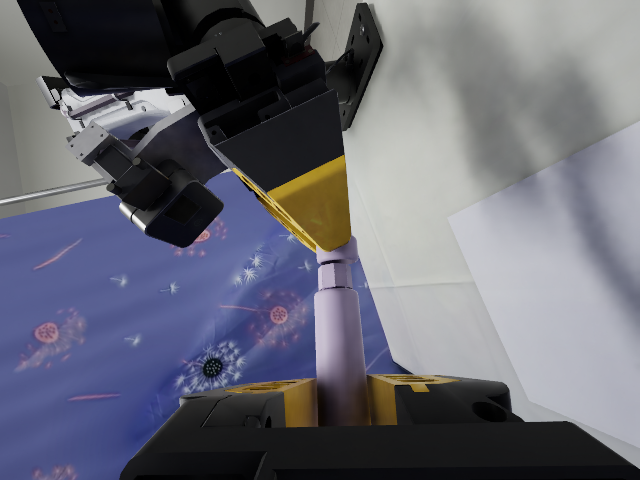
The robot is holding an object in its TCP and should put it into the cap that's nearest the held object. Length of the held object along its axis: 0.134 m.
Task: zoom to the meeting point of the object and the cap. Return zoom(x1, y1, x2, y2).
zoom(240, 240, 390, 390)
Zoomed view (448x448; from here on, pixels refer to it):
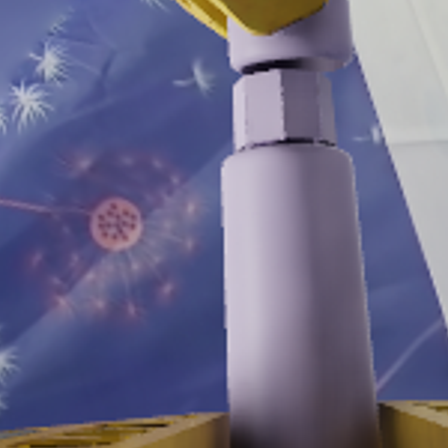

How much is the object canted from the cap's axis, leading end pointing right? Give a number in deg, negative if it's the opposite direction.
0

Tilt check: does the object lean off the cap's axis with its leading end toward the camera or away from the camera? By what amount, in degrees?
Away, 8°

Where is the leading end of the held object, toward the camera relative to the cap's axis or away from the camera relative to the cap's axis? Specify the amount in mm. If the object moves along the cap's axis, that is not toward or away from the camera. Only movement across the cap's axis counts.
Can't tell exactly from this view: probably between 4.0 mm toward and 10.0 mm away. A closer look or another angle would help.

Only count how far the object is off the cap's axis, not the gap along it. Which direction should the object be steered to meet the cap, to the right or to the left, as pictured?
It should be steered to the right.

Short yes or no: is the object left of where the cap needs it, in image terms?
Yes

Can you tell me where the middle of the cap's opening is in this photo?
[292, 67]

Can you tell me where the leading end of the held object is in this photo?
[281, 84]

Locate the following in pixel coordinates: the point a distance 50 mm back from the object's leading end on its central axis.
[302, 413]

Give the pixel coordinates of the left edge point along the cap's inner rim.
[239, 71]

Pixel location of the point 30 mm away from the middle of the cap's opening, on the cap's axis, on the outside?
[306, 249]

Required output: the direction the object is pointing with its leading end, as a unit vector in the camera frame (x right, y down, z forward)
[-0.04, -0.92, 0.40]

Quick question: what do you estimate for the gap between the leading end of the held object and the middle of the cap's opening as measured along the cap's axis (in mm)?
2.8 mm

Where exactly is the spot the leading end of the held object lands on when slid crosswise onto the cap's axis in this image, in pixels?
[293, 83]

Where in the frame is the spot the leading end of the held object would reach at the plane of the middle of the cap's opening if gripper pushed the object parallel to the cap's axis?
[280, 68]

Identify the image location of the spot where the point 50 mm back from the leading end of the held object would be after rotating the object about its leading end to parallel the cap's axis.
[304, 404]
